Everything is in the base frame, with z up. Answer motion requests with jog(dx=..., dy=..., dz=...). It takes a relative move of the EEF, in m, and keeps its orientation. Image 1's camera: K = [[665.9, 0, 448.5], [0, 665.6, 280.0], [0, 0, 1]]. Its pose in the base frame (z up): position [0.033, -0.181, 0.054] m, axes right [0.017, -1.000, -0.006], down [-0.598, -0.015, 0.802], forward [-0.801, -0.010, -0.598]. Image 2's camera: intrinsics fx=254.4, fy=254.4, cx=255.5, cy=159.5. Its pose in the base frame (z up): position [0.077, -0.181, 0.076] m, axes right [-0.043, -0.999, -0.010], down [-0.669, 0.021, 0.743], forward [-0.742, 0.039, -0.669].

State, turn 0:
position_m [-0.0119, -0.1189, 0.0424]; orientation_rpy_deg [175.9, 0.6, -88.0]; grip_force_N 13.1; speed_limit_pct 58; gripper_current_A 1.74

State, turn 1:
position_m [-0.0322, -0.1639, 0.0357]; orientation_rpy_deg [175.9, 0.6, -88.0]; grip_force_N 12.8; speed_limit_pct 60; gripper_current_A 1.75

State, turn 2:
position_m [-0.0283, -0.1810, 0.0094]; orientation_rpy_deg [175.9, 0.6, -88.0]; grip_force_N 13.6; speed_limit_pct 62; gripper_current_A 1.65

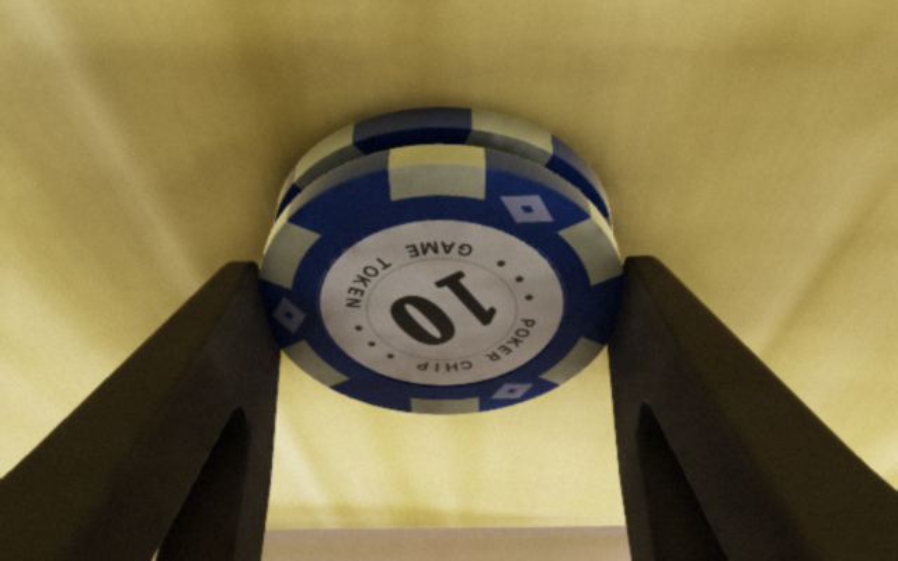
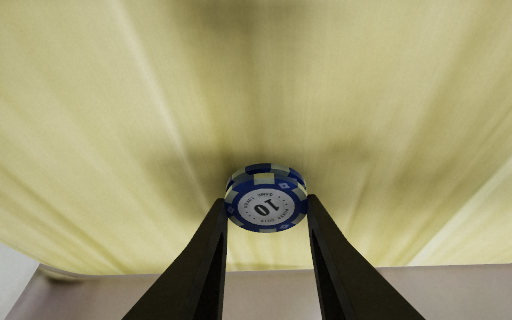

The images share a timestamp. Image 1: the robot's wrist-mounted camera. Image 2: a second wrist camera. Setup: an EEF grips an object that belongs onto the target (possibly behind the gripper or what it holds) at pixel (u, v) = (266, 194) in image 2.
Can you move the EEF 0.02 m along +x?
jog(dx=0.0200, dy=0.0000, dz=0.0000)

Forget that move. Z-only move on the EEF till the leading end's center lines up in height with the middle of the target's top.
jog(dx=0.0000, dy=0.0000, dz=-0.0056)
